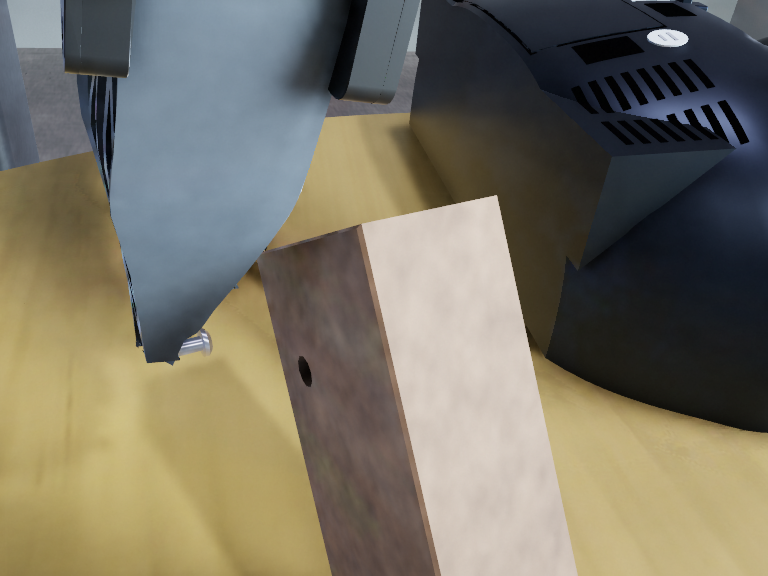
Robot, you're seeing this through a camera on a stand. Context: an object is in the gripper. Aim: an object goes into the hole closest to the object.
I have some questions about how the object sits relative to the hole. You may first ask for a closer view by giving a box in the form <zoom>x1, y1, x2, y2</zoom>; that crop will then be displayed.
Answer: <zoom>140, 220, 340, 420</zoom>
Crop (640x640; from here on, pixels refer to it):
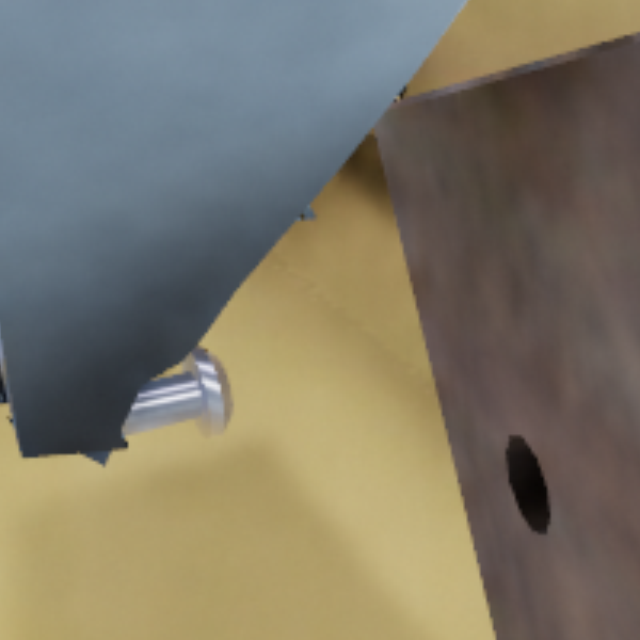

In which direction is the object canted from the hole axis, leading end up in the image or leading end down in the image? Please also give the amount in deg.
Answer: down, 1°

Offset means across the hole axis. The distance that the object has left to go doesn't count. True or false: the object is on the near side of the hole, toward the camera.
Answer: False

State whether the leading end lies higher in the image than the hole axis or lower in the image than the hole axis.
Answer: higher

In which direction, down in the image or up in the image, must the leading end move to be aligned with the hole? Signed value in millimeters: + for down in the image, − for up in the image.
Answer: +10

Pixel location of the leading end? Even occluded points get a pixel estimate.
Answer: [226, 386]

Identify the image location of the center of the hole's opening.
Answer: [527, 484]

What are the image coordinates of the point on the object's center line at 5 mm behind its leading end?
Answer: [139, 407]

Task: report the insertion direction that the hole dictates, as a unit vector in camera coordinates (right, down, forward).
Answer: [0.86, -0.23, 0.46]

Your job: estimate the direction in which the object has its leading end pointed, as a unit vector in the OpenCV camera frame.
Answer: [0.86, -0.21, 0.46]

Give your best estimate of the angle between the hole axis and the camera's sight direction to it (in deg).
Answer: 71°

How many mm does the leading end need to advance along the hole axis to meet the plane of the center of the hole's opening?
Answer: 16 mm

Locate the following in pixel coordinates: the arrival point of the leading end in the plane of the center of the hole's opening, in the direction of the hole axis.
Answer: [476, 319]

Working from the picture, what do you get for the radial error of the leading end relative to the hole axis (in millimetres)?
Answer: 10 mm
